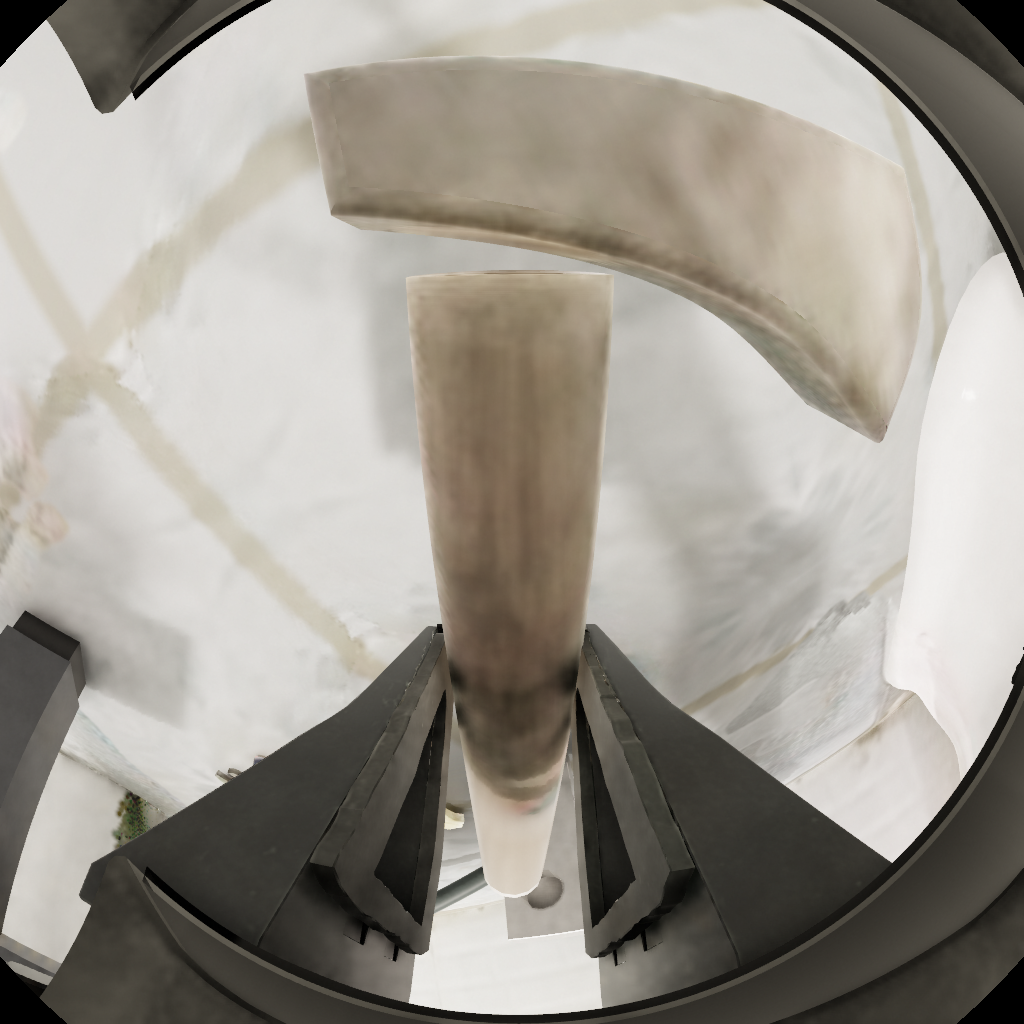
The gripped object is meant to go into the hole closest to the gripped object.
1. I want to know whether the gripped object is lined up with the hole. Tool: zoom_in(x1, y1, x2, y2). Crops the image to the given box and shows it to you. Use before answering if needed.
zoom_in(410, 730, 680, 1000)
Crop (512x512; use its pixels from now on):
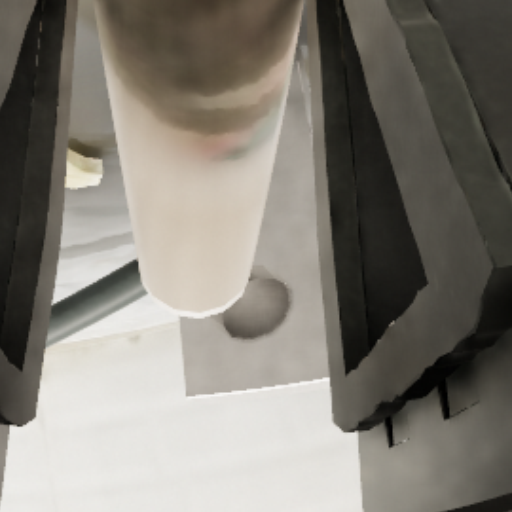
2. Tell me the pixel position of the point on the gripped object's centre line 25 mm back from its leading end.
(192,241)
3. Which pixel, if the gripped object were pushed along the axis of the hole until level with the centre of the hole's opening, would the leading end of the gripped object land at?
(258,320)
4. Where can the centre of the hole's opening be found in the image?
(247,301)
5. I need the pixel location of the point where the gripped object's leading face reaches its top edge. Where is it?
(195,222)
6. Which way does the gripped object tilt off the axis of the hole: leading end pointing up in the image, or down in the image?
down
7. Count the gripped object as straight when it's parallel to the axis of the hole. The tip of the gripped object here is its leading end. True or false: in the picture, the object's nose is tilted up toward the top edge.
False
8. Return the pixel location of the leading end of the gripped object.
(195,270)
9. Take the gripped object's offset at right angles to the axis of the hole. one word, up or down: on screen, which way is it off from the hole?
down
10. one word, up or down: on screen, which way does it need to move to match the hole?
up
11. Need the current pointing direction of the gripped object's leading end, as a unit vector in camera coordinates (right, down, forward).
[0.03, 0.86, 0.50]
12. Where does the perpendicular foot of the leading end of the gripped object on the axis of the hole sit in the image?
(182,244)
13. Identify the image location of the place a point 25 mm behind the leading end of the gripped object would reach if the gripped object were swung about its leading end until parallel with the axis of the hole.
(167,246)
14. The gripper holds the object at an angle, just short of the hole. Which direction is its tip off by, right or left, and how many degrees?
Left, 12.5 degrees
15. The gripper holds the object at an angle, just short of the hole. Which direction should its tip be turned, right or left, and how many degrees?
Right, 12.5 degrees
